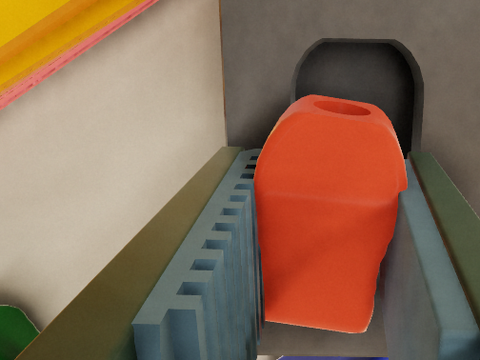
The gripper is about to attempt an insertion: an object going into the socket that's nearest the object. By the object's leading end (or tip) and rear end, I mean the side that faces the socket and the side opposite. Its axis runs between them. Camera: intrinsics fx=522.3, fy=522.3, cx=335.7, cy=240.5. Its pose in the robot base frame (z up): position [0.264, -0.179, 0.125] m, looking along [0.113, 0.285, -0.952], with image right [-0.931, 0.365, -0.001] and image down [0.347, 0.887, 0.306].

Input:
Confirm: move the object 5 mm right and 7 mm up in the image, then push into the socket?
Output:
No. Swing the object's rear end 7 deg up in the image, pivoting on its leading end. Roll it 8 deg counterclockwise, as seen from its rear end. Then make that move, and slide it straight in.
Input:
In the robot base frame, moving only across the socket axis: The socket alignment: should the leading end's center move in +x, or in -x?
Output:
-x
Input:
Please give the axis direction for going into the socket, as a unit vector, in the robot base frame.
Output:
[0.00, 0.00, -1.00]
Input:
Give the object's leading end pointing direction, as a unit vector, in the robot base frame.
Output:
[-0.07, -0.11, -0.99]
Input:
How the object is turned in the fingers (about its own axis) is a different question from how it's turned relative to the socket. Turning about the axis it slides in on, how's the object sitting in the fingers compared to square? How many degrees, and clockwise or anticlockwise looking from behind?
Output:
7 degrees clockwise
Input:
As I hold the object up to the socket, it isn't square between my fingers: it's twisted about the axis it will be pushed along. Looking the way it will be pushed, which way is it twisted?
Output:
Clockwise
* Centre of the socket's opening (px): (355, 155)
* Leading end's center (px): (326, 206)
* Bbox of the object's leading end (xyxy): [259, 94, 397, 303]
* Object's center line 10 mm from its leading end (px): (322, 231)
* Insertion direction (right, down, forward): [0.00, -0.31, 0.95]
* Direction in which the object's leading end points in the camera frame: [0.03, -0.42, 0.91]
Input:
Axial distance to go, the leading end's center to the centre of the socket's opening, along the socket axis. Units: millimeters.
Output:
Hard to tell from nearly end-on: about 3 to 14 mm. A side view would help.
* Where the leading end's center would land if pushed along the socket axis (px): (326, 197)
